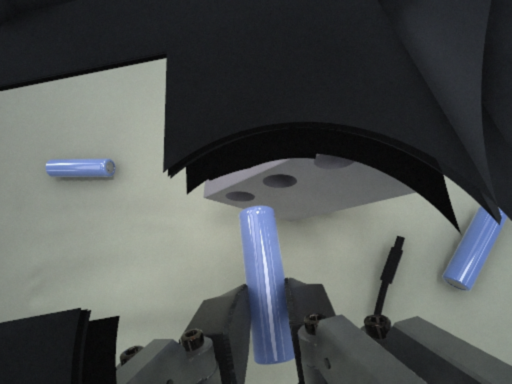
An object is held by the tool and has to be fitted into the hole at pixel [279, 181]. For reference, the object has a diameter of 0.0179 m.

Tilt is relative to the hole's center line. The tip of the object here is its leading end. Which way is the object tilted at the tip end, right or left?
Left
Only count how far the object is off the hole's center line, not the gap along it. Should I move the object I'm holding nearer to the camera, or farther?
I should move it farther.
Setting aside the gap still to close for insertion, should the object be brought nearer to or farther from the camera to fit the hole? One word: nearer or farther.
farther
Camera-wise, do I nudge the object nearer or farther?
farther
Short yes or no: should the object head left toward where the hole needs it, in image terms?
No
